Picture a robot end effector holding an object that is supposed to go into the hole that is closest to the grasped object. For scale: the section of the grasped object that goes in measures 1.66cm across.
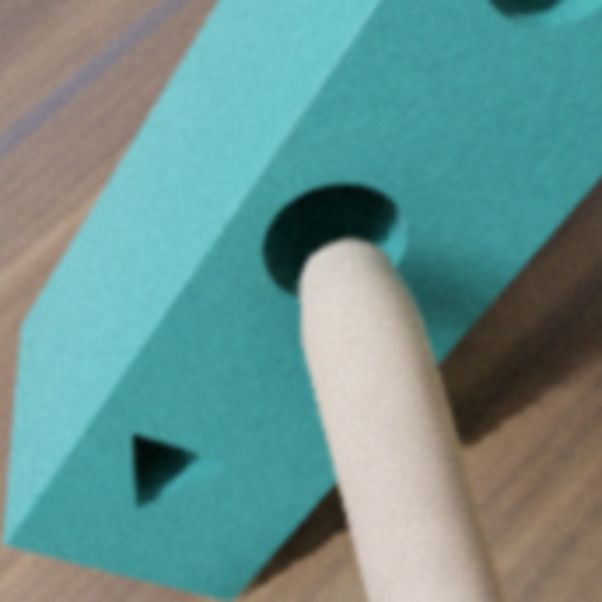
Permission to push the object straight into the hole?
Yes. It's lined up and straight, so push it straight in.
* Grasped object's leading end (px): (344, 269)
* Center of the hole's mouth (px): (335, 245)
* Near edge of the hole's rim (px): (316, 187)
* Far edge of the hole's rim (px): (352, 298)
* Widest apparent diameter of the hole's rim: 147 px
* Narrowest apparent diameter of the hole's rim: 115 px
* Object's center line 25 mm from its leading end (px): (376, 383)
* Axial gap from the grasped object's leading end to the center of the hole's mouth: 6.0 mm
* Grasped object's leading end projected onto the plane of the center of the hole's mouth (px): (337, 245)
